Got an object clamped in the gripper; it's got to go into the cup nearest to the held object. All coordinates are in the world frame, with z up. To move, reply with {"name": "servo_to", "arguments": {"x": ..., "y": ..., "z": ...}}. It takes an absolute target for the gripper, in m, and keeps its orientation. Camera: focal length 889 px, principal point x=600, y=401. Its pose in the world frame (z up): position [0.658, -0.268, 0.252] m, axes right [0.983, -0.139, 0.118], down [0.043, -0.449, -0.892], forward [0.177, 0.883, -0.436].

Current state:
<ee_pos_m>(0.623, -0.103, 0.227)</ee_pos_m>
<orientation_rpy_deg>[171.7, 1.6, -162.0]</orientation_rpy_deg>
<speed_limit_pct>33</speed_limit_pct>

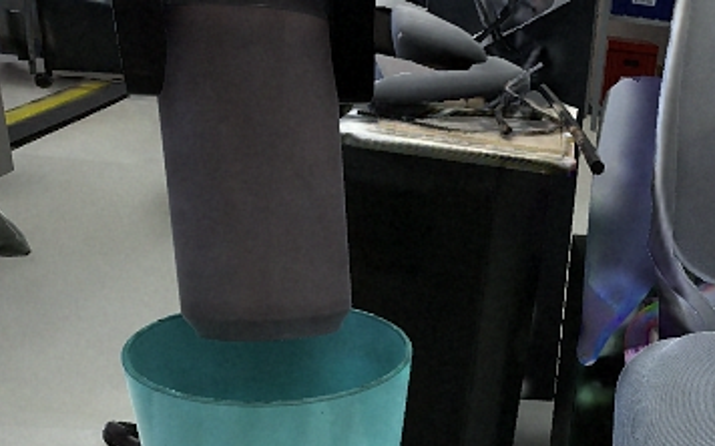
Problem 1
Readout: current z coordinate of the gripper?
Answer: 0.227
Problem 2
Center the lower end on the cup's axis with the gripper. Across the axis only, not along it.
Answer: {"name": "servo_to", "arguments": {"x": 0.623, "y": -0.103, "z": 0.227}}
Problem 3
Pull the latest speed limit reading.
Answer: 33%
